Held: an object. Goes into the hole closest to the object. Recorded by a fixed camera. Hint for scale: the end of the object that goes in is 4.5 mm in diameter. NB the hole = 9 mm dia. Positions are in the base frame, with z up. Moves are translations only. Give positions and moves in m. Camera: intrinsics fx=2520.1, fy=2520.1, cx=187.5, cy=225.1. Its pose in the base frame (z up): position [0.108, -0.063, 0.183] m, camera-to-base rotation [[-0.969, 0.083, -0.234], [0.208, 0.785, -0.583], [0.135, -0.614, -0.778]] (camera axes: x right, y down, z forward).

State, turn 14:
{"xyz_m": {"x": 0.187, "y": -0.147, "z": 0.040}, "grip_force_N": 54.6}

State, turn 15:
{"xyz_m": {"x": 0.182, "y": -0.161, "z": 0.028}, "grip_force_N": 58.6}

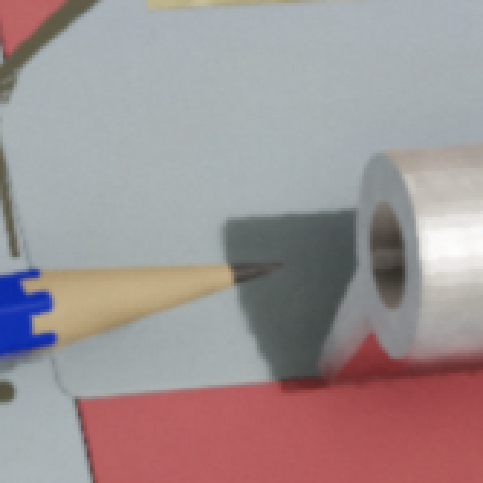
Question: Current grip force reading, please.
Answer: 58.6 N

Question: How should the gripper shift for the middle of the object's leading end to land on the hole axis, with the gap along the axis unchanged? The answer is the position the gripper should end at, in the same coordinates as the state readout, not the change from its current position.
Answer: {"x": 0.182, "y": -0.164, "z": 0.024}

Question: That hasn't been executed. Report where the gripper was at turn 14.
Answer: {"x": 0.187, "y": -0.147, "z": 0.040}
